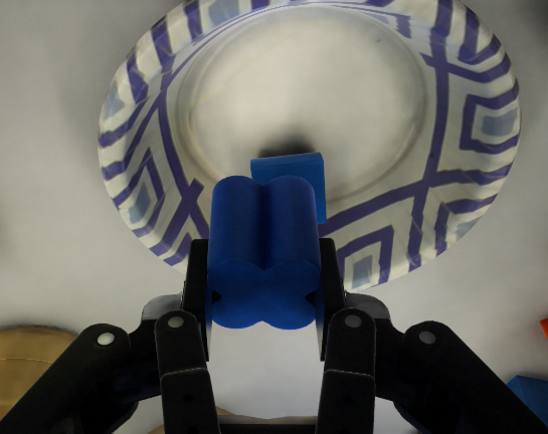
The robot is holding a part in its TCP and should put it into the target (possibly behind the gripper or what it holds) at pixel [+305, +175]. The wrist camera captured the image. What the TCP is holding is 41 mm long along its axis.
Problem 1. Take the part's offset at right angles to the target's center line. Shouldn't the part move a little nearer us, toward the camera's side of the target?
Yes

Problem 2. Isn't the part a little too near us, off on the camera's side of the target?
No

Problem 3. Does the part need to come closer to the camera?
Yes.

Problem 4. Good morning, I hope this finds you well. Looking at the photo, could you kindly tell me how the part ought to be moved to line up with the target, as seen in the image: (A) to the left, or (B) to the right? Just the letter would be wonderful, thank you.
B

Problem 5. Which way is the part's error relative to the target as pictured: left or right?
Left
